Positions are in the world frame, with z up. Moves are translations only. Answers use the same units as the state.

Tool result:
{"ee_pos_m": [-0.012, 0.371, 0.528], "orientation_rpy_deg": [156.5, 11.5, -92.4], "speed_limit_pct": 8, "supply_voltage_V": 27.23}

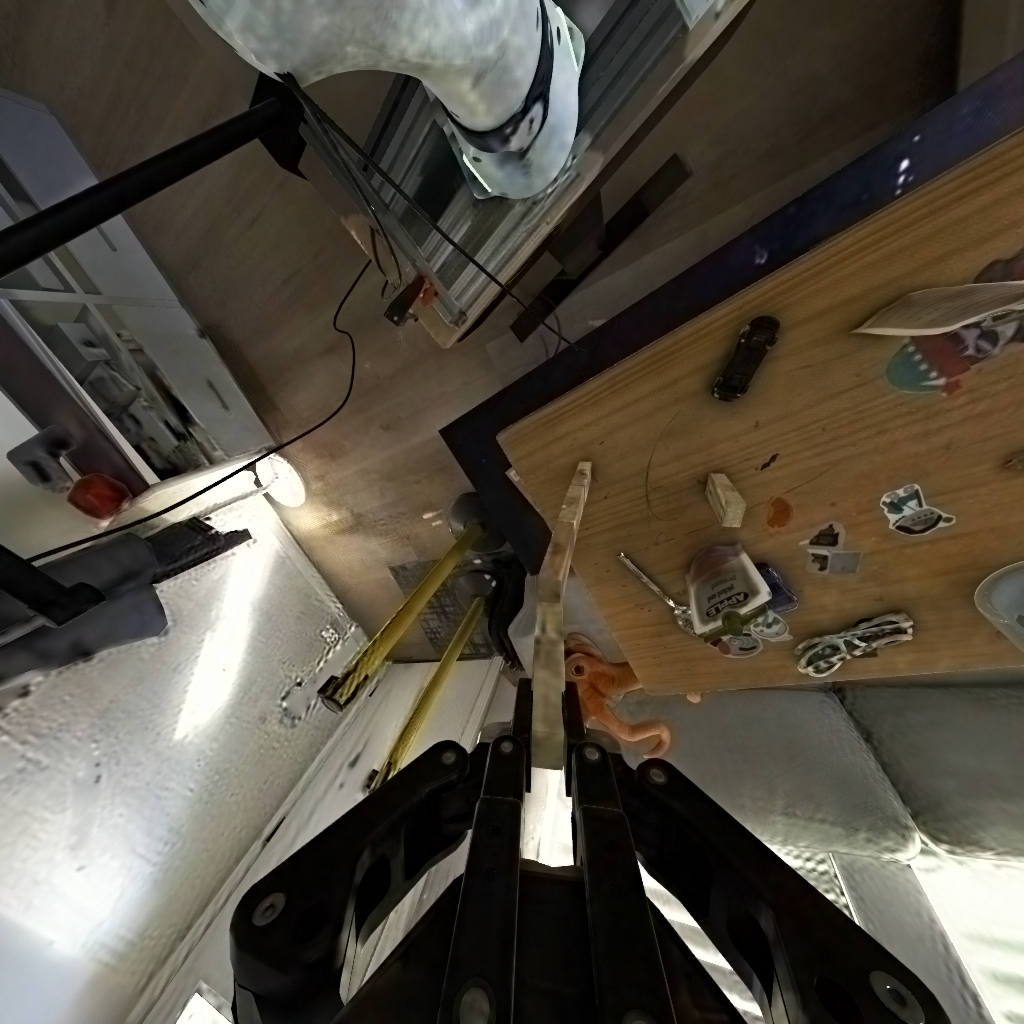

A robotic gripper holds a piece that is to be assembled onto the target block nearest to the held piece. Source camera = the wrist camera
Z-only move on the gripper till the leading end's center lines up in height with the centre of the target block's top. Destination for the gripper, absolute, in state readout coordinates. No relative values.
[-0.012, 0.371, 0.509]
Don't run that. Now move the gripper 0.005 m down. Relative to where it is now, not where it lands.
[0.000, 0.000, -0.005]
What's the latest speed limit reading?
8%
